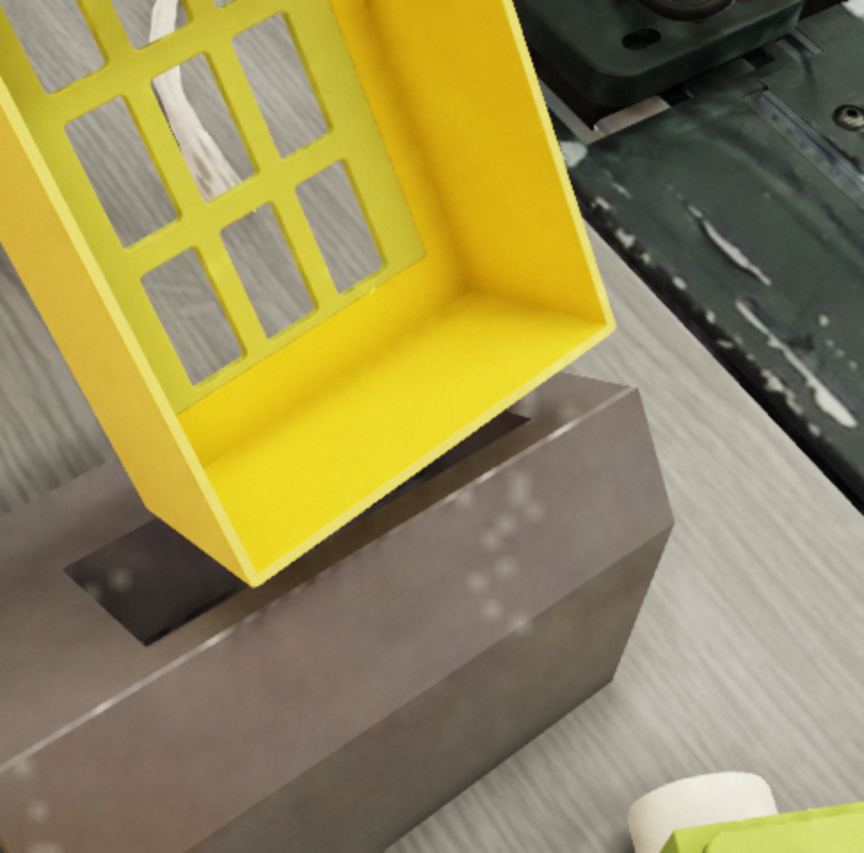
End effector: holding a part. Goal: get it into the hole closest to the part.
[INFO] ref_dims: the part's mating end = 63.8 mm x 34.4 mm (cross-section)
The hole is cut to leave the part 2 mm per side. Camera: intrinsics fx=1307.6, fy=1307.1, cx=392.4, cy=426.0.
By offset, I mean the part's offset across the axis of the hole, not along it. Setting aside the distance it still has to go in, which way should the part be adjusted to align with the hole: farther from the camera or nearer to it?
Farther

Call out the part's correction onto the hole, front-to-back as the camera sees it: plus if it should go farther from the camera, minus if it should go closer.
+14 mm

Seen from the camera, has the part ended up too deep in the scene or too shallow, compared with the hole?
Too shallow

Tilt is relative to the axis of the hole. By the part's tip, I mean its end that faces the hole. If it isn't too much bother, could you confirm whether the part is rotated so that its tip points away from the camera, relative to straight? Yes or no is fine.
Yes

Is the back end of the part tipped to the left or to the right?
left

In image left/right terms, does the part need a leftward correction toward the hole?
Yes

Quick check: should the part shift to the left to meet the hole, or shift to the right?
It should shift to the left.

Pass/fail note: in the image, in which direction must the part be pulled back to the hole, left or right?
Left
